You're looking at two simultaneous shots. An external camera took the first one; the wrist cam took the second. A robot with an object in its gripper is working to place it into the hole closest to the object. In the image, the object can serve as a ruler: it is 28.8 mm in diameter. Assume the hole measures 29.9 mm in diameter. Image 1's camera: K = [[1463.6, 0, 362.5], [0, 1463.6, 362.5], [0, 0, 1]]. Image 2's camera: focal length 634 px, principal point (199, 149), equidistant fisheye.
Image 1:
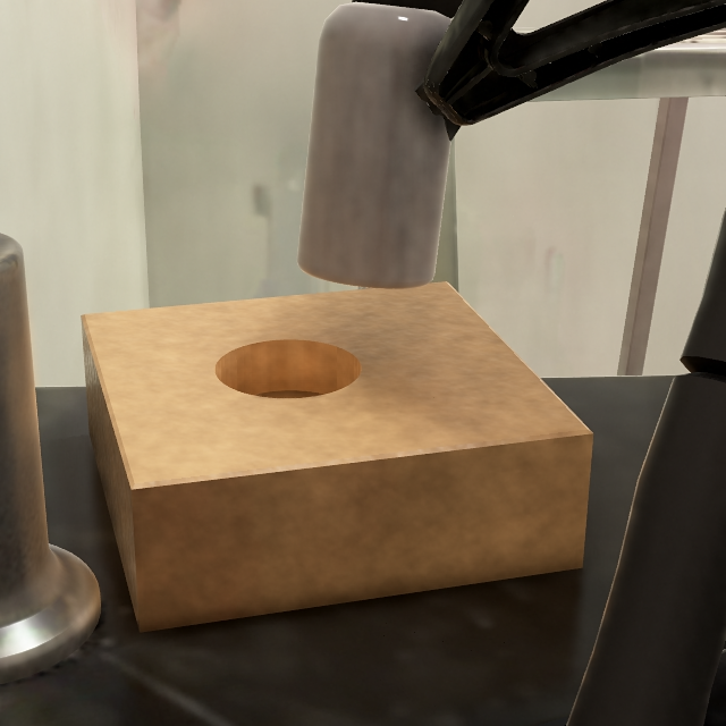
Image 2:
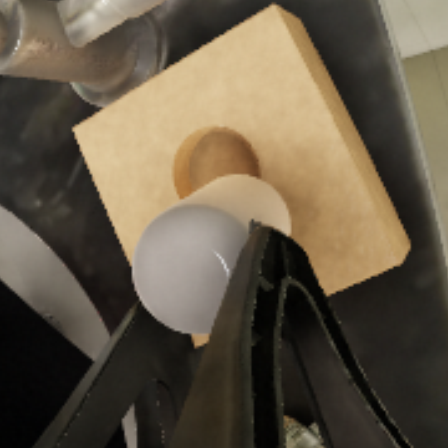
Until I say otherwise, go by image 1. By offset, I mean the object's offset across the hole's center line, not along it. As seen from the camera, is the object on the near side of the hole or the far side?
far
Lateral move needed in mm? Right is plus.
-15.7 mm
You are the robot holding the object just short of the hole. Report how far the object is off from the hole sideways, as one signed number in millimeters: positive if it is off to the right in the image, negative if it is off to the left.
+15.7 mm
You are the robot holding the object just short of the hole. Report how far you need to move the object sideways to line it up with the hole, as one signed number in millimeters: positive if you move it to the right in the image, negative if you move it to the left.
-15.7 mm
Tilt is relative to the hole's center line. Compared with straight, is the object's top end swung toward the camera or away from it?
The top end is swung away from the camera.
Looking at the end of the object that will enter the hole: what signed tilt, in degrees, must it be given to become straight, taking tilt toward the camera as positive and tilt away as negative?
-9°
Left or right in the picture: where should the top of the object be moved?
Left
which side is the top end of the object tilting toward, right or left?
right
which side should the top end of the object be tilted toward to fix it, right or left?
left
